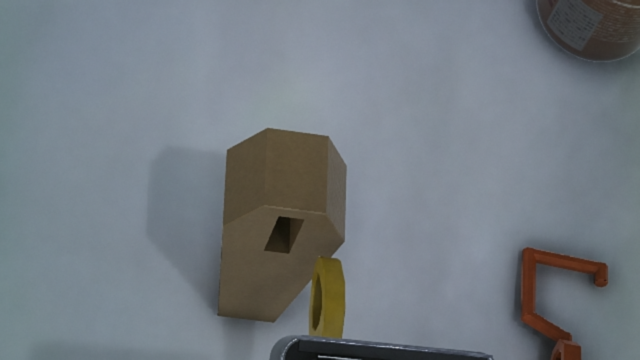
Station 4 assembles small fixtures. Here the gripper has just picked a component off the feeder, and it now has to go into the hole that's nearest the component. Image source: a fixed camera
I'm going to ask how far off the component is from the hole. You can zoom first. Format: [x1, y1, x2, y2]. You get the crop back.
[230, 140, 450, 360]
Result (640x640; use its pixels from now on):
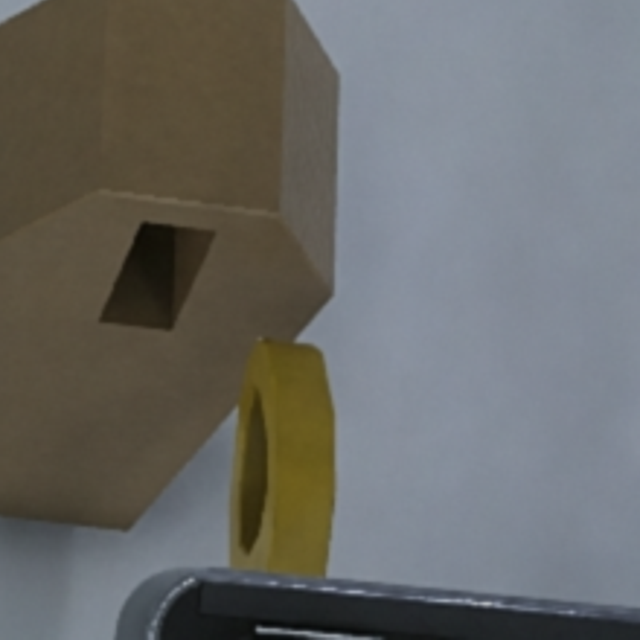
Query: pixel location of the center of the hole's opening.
(156, 277)
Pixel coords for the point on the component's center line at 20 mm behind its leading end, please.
(281, 479)
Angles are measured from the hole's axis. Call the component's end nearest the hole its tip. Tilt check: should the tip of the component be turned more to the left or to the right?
right
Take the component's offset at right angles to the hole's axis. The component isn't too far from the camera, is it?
Yes, it is.
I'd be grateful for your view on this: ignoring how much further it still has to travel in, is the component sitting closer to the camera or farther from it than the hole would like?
farther
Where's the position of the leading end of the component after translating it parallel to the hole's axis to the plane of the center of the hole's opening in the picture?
(282, 288)
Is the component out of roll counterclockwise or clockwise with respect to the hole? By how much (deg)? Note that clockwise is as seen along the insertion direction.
1.4° clockwise
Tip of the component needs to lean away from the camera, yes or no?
No
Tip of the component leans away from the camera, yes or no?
Yes
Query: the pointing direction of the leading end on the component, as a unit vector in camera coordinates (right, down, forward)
[0.00, -0.84, 0.54]
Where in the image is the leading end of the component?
(280, 351)
